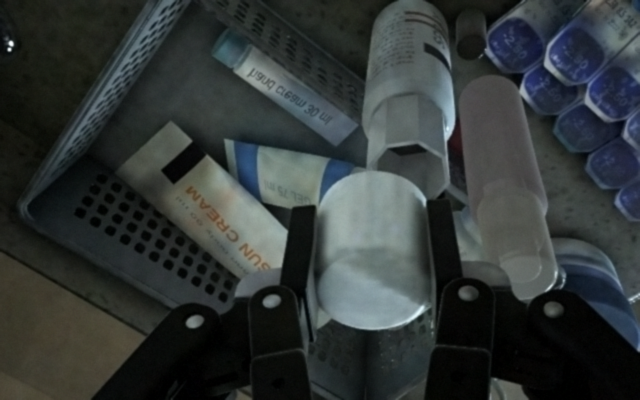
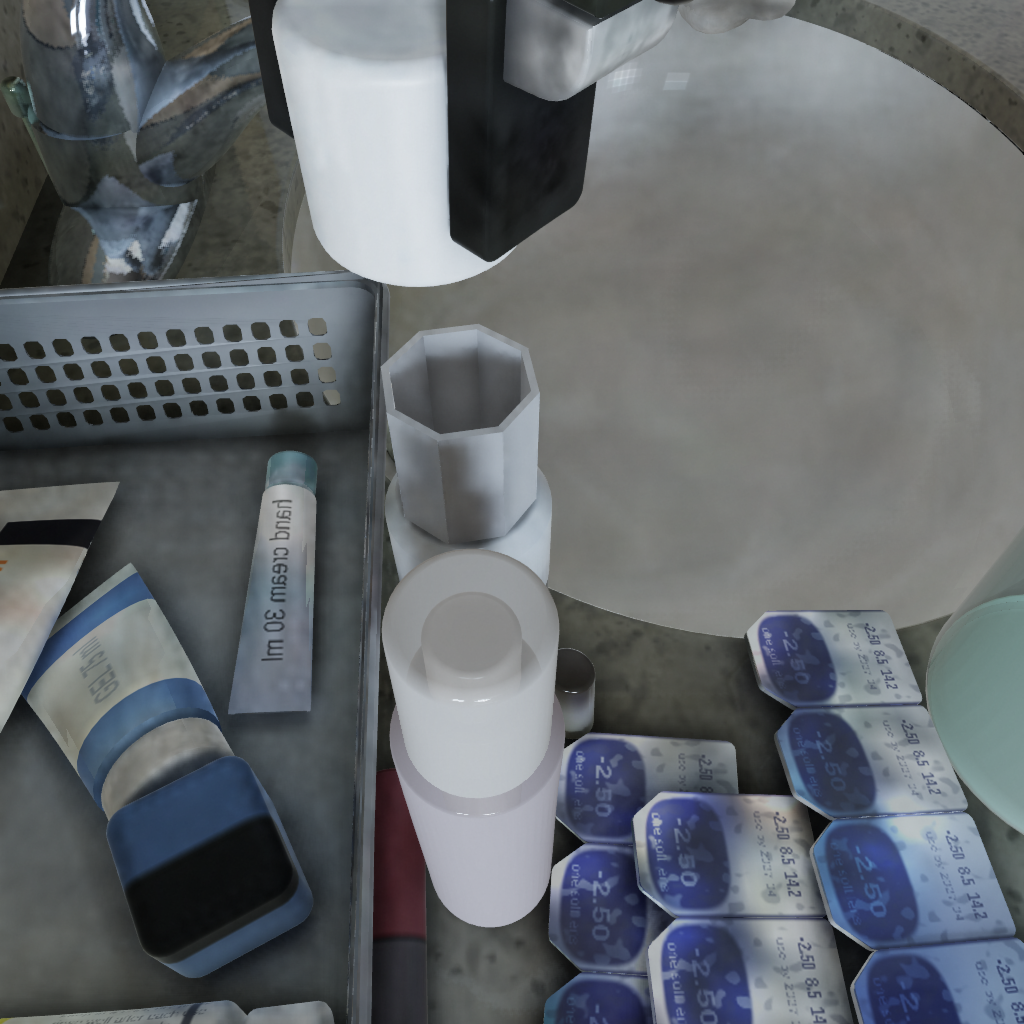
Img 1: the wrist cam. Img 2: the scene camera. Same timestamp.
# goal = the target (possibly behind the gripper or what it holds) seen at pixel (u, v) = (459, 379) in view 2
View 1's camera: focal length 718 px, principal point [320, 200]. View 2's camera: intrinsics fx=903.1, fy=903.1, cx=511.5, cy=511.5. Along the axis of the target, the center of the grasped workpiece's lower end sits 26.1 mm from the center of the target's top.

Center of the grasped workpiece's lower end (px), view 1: [374, 213]
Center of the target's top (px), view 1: [408, 175]
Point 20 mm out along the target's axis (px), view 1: [408, 211]
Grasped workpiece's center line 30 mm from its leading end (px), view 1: [372, 280]
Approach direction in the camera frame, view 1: [0.10, -0.59, 0.80]
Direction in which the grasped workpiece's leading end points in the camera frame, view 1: [0.08, -0.60, 0.79]
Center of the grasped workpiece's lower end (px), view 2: [422, 219]
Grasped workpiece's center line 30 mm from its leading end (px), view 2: [404, 32]
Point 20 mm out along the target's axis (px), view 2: [453, 291]
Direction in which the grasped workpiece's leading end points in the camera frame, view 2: [0.00, 0.56, 0.83]
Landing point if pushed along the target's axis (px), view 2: [434, 339]
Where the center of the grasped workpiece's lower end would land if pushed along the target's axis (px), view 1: [376, 166]
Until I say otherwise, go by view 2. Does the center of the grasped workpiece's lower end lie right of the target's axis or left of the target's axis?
Left
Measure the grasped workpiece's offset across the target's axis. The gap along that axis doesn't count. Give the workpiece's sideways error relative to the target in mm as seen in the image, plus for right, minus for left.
-4 mm
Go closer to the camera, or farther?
Closer.
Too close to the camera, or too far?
Too far.
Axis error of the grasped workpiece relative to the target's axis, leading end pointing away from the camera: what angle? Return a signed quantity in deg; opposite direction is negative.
1
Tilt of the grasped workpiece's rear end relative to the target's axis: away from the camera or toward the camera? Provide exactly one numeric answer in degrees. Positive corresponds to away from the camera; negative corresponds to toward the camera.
-1
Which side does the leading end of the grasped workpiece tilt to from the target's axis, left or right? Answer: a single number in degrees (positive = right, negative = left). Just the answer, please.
0
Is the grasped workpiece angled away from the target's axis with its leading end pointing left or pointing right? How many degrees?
0°
